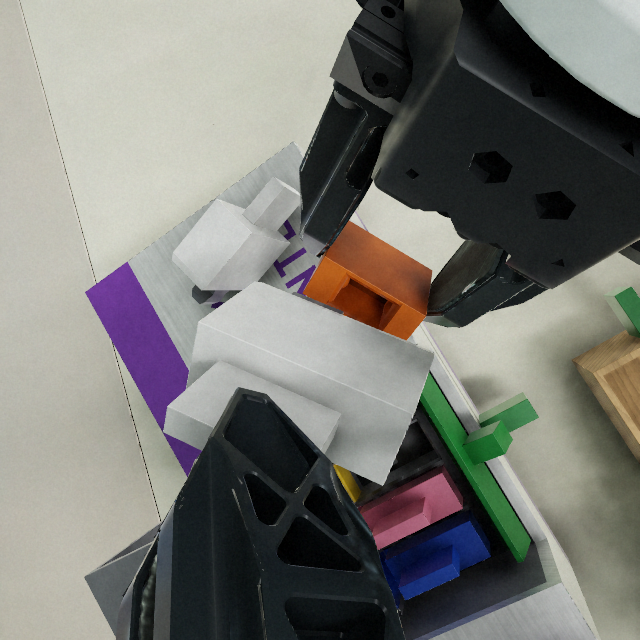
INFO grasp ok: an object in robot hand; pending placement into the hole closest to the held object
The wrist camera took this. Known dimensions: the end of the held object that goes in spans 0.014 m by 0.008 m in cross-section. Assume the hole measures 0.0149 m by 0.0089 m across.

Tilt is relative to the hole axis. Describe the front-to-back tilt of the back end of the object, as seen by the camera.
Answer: Leaning toward the camera
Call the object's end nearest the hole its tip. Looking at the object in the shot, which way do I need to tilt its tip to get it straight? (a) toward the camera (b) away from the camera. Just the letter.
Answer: a
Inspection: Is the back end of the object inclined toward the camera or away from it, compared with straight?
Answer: The back end is inclined 7.7° toward the camera.
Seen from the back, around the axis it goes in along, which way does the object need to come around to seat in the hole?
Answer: Clockwise
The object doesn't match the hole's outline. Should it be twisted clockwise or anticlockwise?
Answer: clockwise
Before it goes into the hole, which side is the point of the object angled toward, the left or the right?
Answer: It's angled toward the right.
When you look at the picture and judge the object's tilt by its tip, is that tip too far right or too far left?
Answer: The tip is too far right.
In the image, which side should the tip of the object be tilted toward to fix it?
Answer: Left
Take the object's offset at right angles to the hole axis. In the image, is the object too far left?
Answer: Yes
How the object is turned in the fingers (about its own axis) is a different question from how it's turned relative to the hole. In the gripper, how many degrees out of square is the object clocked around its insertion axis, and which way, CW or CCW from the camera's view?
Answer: 13.5° CCW
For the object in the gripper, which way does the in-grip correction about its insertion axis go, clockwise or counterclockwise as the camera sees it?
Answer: clockwise
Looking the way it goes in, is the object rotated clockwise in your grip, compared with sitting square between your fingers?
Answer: No
